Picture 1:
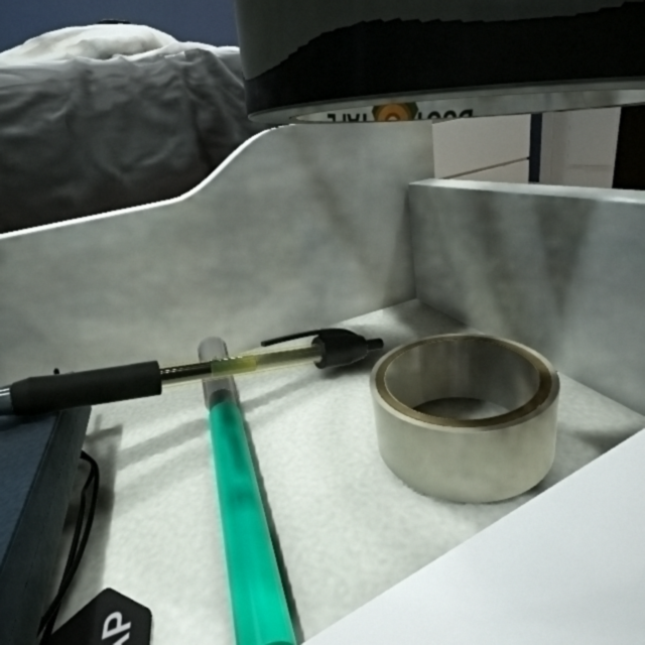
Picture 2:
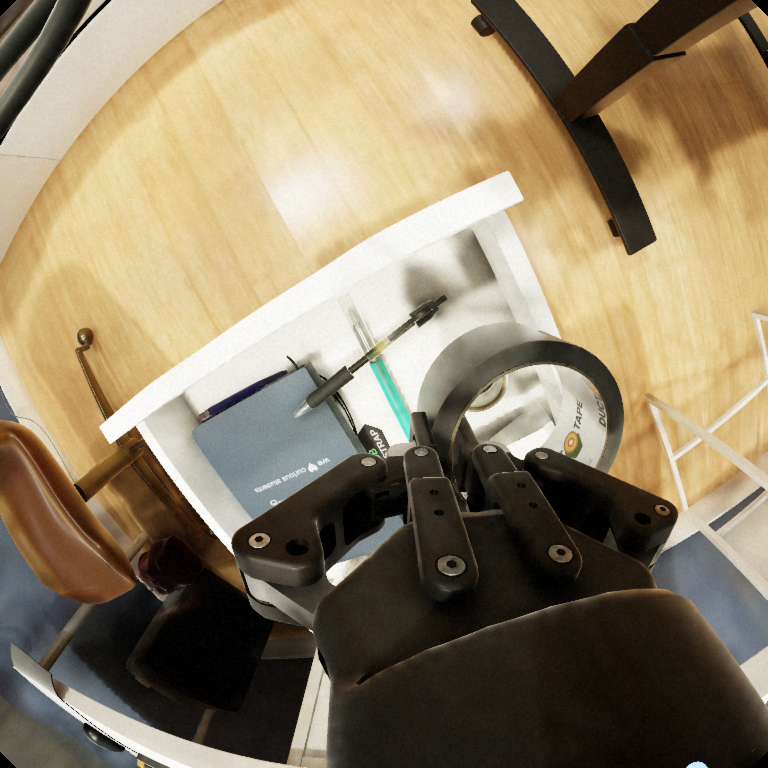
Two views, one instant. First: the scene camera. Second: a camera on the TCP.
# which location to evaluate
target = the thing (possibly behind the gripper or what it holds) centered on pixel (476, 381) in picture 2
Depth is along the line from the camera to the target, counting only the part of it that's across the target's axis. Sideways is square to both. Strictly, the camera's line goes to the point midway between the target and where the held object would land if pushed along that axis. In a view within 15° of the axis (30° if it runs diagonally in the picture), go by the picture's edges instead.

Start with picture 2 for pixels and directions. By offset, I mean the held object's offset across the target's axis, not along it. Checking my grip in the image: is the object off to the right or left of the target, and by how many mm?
Right, 7.9 mm

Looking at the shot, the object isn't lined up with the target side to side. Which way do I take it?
Left

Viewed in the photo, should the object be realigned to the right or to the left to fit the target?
Left

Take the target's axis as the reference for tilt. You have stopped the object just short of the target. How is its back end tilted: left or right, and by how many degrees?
Right, 6°

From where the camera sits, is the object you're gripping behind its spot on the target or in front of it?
In front
